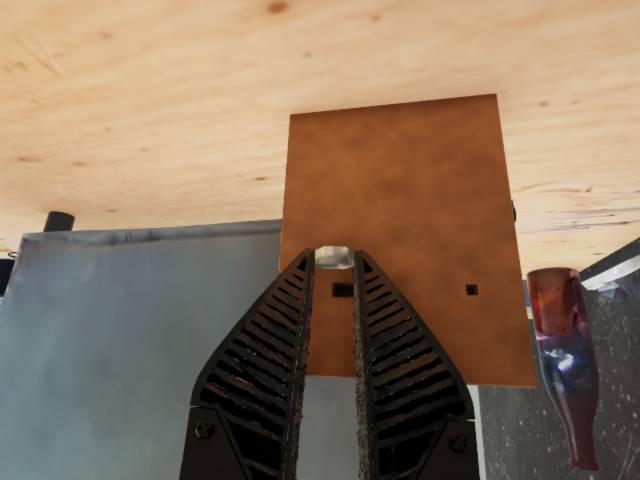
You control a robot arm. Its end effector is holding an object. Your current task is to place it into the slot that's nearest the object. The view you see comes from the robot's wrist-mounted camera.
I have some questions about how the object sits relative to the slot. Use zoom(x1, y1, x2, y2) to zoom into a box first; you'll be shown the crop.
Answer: zoom(290, 220, 390, 320)
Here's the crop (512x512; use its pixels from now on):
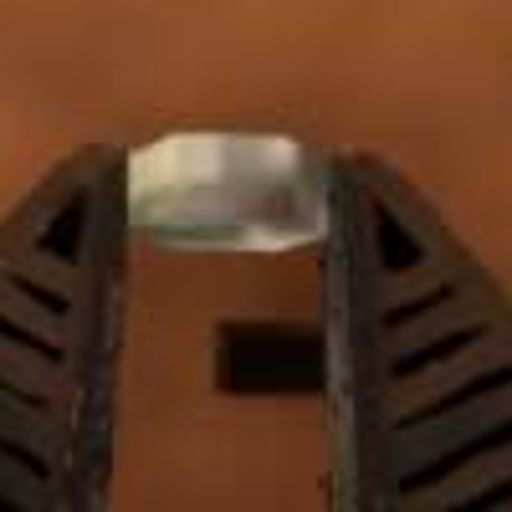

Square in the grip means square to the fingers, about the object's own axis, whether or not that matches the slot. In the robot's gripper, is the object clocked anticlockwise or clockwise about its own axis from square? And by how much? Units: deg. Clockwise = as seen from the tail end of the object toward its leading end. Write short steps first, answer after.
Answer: Across its leading end, its midline runs from (165, 212) to (286, 215)
Square in the fingers, that would run from (165, 211) to (286, 216)
So it's rolled about 1° anticlockwise
Answer: 1° anticlockwise

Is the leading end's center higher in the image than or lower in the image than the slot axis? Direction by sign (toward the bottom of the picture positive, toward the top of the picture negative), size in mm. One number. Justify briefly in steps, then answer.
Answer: Leading end at (226, 214), slot at (295, 356)
Gap along the axis ≈ 34.9 mm
Pushed straight in, it lands at (293, 315)
Its miss has a component of 41.3 px toward the top of the picture
Scale that way ≈ 11.58 px/mm
Offset = 41.3 / 11.58 = 3.6 mm
Answer: -3.6

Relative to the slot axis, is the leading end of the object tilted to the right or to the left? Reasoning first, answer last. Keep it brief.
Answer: Leading end at (226, 214)
10 mm back along its center line: (229, 178)
If it were straight, that would be at (200, 174)
The difference has a component of 29.2 px to the right
At about 15.72 px/mm, that's 29.2 / 15.72 = 1.9 mm
Its tail end leans asin(1.9 / 10) = 11° that way, so its leading end points to the left
Answer: left

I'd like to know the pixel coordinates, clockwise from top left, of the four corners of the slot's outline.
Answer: (214, 321), (378, 321), (378, 393), (212, 392)

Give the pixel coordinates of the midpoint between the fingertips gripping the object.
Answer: (229, 166)

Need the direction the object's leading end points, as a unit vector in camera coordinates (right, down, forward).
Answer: [0.02, 0.28, 0.96]
